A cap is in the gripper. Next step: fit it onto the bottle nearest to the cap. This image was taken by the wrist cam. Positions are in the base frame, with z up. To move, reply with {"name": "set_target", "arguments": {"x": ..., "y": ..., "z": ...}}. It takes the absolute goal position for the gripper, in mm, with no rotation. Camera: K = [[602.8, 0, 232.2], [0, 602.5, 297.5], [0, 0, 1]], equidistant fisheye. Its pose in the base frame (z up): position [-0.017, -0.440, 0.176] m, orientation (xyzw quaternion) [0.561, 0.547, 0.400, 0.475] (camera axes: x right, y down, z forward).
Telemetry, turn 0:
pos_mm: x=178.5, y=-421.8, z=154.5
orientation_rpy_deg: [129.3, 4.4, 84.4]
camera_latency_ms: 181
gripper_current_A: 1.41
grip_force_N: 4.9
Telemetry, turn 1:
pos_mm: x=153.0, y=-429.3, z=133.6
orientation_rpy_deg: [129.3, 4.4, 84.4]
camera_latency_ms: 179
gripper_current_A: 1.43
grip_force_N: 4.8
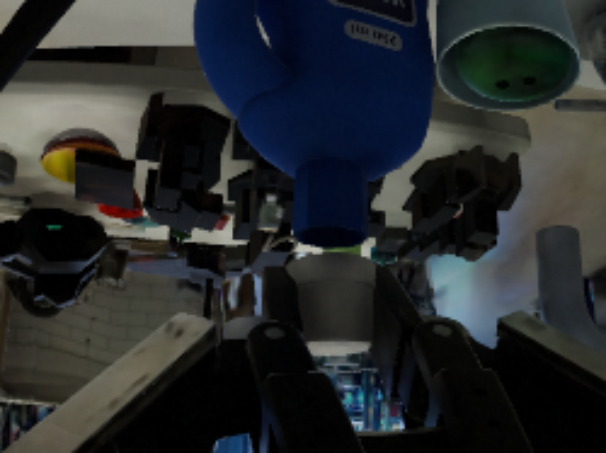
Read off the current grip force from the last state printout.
4.8 N
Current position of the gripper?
x=153.0, y=-429.3, z=133.6
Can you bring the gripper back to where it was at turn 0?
{"name": "set_target", "arguments": {"x": 178.5, "y": -421.8, "z": 154.5}}
